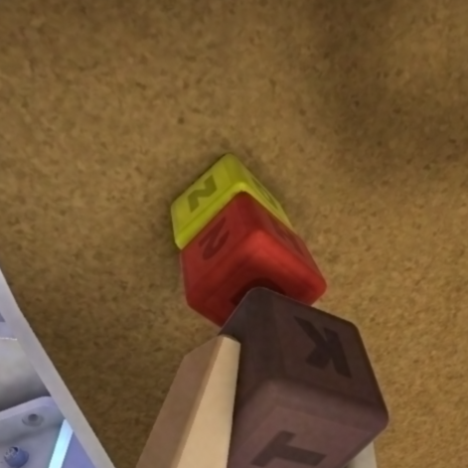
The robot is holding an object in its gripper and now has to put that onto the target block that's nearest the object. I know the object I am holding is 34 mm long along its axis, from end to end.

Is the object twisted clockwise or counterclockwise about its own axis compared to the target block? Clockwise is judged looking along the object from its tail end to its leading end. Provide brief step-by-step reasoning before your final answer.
Across its leading end, its midline runs from [221, 324] to [322, 359]
Matched to the target block, that would run from [231, 313] to [312, 368]
So it's rolled about 15° counterclockwise
So: Counterclockwise
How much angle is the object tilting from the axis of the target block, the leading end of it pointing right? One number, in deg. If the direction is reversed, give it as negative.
+6
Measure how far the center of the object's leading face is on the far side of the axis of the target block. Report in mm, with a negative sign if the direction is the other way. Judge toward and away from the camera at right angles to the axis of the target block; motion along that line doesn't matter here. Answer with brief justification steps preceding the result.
Leading end at [274, 342], target block at [260, 298]
Gap along the axis ≈ 23.9 mm
Pushed straight on, it lands at [258, 295]
Its miss has a component of 4.1 px closer to the camera
Scale that way ≈ 2.61 px/mm
Offset = 4.1 / 2.61 = 1.6 mm
So: -1.6
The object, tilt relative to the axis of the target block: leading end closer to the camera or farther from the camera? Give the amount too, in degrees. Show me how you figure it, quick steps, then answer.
If it were straight, the object would be seen about 41° from end-on
It's seen about 46° from end-on
Its tail end leans 46 - 41 = 5° farther from the camera, so its leading end points closer to the camera
So: Closer, 5 degrees
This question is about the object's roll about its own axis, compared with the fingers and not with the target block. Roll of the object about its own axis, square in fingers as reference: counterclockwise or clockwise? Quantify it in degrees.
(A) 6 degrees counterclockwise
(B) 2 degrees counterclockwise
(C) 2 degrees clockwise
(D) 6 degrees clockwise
A
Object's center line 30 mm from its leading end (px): [291, 435]
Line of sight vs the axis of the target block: 36 degrees
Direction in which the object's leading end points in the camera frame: [-0.14, -0.63, 0.77]
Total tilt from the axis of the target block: 8 degrees
